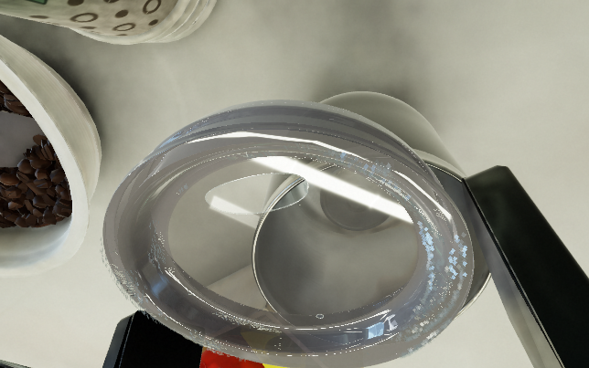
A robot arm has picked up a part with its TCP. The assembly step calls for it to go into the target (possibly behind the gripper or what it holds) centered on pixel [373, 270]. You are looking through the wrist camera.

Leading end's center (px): [298, 242]
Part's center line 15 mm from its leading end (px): [292, 290]
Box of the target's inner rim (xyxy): [256, 160, 494, 343]
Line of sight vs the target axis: 41.9 degrees
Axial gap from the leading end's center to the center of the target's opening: 0.0105 m
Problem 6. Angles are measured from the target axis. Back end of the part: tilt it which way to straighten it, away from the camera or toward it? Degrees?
Toward the camera, 9.5°
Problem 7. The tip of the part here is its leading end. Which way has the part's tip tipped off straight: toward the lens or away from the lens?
Toward the lens, by 9.5°.
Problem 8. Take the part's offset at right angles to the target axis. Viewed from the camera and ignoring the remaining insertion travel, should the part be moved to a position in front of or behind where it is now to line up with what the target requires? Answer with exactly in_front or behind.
behind
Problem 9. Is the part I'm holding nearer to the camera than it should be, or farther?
It's nearer than it should be.
